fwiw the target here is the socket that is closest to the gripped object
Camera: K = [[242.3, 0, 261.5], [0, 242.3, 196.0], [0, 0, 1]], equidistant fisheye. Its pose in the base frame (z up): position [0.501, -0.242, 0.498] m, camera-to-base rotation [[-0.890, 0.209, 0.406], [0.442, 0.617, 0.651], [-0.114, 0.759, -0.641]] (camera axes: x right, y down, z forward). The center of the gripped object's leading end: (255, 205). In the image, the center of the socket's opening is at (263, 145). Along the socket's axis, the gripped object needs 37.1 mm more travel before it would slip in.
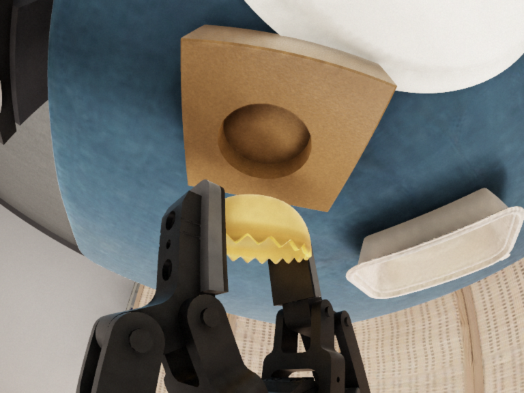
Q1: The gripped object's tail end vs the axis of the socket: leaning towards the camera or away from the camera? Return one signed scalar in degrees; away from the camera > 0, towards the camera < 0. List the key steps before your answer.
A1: If it were straight, the gripped object would be seen about 52° from end-on
It's seen about 69° from end-on
Its tail end leans 69 - 52 = 17° away from the camera, so its leading end points towards the camera
So: 17

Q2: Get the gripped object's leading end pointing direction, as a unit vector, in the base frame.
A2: [-0.09, -0.27, -0.96]

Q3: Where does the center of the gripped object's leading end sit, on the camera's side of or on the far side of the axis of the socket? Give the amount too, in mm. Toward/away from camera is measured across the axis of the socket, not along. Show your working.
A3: Leading end at (255, 205), socket at (263, 145)
Gap along the axis ≈ 37.1 mm
Pushed straight in, it lands at (265, 150)
Its miss has a component of 4.2 px away from the camera
Scale that way ≈ 1.49 px/mm
Offset = 4.2 / 1.49 = 2.8 mm
So: 2.8 mm to the far side

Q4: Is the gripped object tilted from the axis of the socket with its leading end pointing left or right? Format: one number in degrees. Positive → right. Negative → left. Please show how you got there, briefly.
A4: Leading end at (255, 205)
20 mm back along its center line: (251, 252)
If it were straight, that would be at (248, 247)
The difference has a component of 4.1 px right
At about 2.6 px/mm, that's 4.1 / 2.6 = 1.6 mm
Its tail end leans asin(1.6 / 20) = 5° that way, so its leading end points left
So: -5

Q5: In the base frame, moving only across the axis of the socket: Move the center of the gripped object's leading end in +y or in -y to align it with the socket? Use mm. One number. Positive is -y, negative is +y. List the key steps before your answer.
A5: Move right ≈ -1.0 mm, along [-0.83, 0.56, 0.00]
Move away from the camera ≈ -2.9 mm, along [0.56, 0.83, 0.00]
y: -1.0 × 0.56 + -2.9 × 0.83 = -3.0 mm
So: 3.0

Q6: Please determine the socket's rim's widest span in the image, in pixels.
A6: 95

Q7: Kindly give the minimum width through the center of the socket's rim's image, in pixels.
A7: 74

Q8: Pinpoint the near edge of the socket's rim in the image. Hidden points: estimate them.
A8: (271, 104)

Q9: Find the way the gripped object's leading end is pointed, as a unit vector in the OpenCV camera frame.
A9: [0.07, -0.91, 0.40]

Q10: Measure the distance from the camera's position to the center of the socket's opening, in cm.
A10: 12.6 cm
